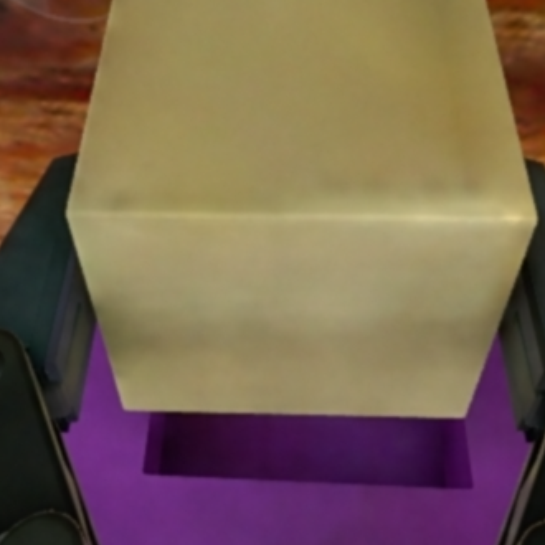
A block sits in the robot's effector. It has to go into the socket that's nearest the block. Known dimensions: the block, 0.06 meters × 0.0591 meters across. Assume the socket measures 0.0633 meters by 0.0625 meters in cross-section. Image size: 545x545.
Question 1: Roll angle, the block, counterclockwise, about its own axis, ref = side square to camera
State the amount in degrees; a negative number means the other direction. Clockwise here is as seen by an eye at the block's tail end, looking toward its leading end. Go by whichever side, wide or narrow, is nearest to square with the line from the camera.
1
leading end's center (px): [293, 265]
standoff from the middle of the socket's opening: 24.7 mm
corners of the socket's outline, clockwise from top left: [178, 209], [437, 219], [473, 489], [140, 474]
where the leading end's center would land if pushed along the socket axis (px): [289, 331]

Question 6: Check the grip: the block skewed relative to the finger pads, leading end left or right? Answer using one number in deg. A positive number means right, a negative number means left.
-1
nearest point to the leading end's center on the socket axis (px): [312, 265]
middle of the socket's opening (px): [307, 331]
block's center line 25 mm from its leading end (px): [295, 190]

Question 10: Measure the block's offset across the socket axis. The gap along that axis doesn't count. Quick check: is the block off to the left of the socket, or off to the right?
It's off to the left.

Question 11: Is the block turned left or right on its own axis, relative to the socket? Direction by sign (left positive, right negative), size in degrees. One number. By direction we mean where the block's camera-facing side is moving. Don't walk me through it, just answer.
-1

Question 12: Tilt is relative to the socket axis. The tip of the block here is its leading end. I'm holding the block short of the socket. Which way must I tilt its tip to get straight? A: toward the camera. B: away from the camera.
A

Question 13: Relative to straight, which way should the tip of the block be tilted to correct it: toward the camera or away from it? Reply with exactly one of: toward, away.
toward
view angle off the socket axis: 30°
